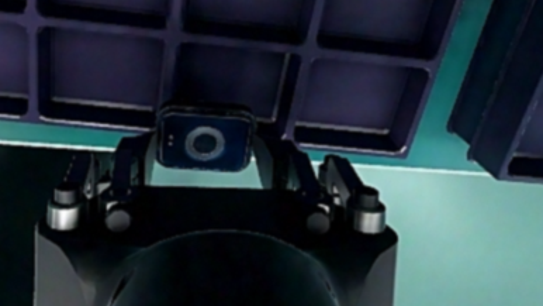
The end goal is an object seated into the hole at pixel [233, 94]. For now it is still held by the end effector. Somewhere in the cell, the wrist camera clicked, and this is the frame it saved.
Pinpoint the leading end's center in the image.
(204, 131)
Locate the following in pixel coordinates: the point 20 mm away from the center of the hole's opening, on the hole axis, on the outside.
(236, 114)
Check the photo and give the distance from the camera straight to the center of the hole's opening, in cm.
24.2 cm
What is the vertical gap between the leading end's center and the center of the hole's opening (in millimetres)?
13.0 mm
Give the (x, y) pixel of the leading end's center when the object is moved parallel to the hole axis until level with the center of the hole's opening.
(203, 118)
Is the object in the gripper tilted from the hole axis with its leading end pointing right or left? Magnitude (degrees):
0°
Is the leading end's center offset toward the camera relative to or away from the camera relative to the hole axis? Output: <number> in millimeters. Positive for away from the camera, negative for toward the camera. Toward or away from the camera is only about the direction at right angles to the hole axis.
13.2
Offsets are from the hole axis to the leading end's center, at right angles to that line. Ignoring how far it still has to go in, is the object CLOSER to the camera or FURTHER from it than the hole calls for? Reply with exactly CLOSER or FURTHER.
FURTHER
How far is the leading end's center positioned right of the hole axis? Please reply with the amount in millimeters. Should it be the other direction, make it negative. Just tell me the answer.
-17.6
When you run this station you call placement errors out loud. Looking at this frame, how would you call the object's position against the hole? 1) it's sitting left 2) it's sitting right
1
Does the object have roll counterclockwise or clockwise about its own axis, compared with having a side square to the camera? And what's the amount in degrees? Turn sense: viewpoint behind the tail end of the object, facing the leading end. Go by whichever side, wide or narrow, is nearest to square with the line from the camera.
Clockwise, 8°
